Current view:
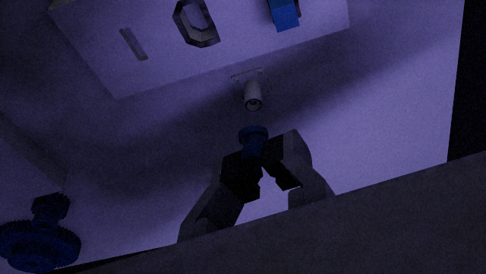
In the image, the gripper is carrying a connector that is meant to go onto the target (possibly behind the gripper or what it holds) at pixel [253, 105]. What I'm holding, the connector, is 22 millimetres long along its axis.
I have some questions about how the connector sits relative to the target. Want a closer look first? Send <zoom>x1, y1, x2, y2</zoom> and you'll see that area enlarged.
<zoom>190, 60, 310, 180</zoom>
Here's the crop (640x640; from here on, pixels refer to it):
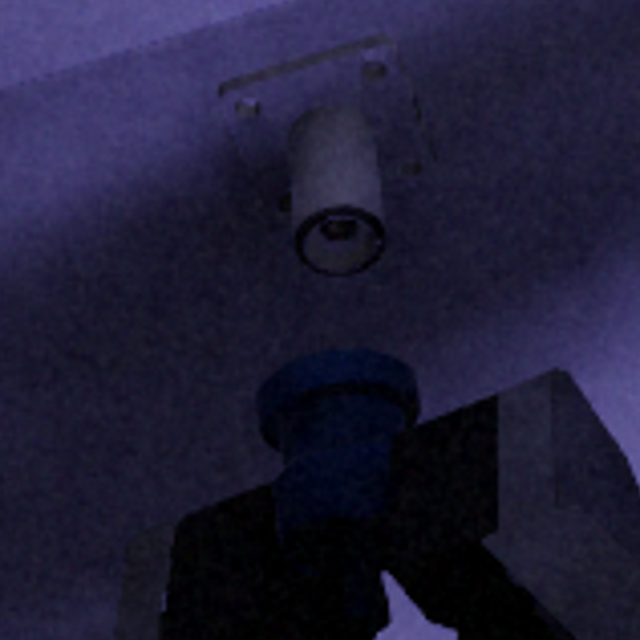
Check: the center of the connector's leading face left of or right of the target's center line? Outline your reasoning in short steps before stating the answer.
Leading end at (335,389), target at (340,244)
Gap along the axis ≈ 17.8 mm
Pushed straight on, it lands at (323,246)
Its miss has a component of 17.6 px left
Scale that way ≈ 11.05 px/mm
Offset = 17.6 / 11.05 = 1.6 mm
Answer: Left
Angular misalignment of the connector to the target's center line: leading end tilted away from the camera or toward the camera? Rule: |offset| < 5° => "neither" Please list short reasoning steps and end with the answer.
Leading end at (335,389)
20 mm back along its center line: (367,605)
If it were straight, that would be at (352,576)
The difference has a component of 35.2 px away from the camera
At about 7.9 px/mm, that's 35.2 / 7.9 = 4.5 mm
Its rear end leans asin(4.5 / 20) = 13° that way, so its leading end points toward the camera
Answer: Toward
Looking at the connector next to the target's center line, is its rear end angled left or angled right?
Right
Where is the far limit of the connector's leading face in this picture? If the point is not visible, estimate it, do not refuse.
(338,429)
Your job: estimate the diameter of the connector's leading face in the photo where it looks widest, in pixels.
163
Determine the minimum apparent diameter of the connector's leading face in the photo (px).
84
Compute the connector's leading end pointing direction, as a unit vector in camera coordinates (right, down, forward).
[-0.11, -0.86, 0.50]
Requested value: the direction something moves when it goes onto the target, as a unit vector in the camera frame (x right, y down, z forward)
[-0.05, -0.73, 0.68]
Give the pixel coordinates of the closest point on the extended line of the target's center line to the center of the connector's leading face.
(354,387)
